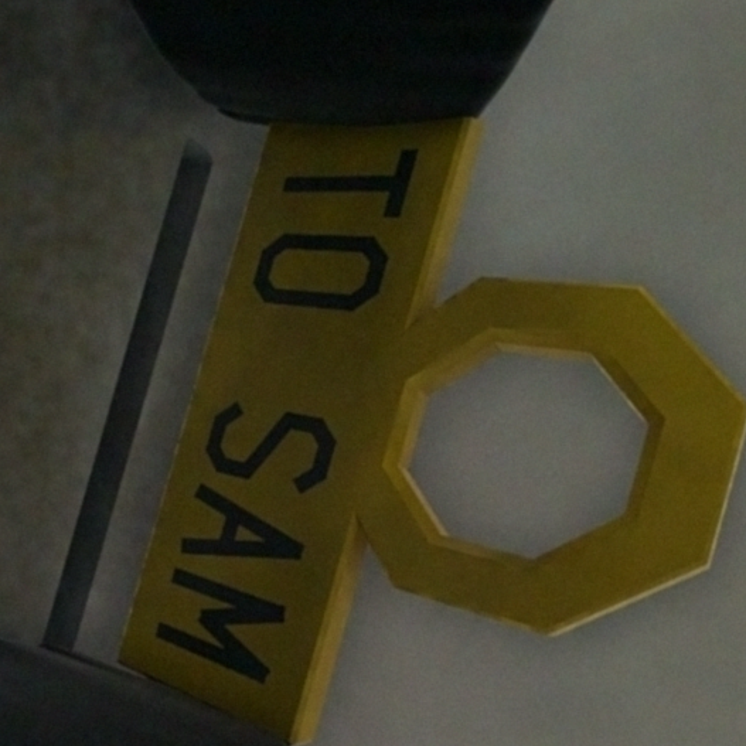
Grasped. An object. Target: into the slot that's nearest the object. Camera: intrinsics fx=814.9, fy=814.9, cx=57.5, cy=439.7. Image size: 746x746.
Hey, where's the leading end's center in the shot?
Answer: (203, 391)
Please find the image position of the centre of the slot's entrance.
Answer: (127, 403)
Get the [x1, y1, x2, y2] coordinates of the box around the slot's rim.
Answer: [35, 133, 214, 663]
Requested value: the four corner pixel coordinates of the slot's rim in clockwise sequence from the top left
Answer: (188, 133), (214, 158), (69, 662), (35, 663)
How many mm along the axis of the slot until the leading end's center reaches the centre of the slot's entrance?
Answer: 7.5 mm
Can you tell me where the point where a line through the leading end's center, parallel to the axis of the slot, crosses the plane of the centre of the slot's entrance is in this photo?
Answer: (136, 378)
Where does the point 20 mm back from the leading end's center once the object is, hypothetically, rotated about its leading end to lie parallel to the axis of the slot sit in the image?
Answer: (433, 436)
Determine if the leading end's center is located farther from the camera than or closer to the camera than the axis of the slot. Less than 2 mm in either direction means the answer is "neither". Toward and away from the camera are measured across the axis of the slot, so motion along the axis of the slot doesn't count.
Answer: neither
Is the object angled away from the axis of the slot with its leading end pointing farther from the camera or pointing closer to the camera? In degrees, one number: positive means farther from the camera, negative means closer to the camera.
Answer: 0
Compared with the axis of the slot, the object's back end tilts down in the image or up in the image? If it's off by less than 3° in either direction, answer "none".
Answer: none
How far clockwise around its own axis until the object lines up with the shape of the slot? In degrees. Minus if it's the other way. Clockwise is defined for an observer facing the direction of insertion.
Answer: 0
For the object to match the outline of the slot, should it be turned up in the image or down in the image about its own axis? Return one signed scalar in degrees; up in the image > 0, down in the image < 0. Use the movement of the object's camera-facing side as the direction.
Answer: 0
